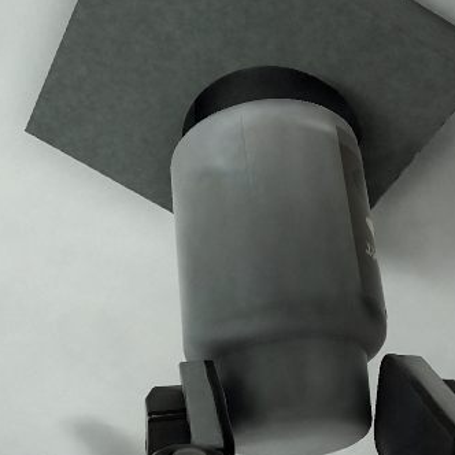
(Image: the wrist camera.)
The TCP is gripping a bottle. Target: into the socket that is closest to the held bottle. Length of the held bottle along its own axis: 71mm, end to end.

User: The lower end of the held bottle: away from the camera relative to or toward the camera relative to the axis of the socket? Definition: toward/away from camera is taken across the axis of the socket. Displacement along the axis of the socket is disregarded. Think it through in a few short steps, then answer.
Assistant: Leading end at [262, 154], socket at [269, 146]
Gap along the axis ≈ 10.3 mm
Pushed straight in, it lands at [268, 134]
Its miss has a component of 11.6 px toward the camera
Scale that way ≈ 3.62 px/mm
Offset = 11.6 / 3.62 = 3.2 mm
=> Toward
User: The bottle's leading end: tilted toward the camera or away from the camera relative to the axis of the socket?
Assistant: Toward
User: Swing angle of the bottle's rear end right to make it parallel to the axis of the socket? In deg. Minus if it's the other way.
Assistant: -19
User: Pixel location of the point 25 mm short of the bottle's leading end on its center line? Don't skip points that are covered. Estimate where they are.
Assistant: [273, 242]
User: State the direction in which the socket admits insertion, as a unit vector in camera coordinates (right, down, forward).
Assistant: [0.25, -0.64, 0.73]
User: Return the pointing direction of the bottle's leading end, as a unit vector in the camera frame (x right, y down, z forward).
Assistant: [-0.03, -0.89, 0.46]
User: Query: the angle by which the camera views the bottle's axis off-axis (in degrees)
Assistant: 52
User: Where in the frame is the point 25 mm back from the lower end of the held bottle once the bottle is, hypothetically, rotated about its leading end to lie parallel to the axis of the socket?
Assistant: [244, 210]
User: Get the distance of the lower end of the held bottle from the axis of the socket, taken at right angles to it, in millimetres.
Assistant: 3.4
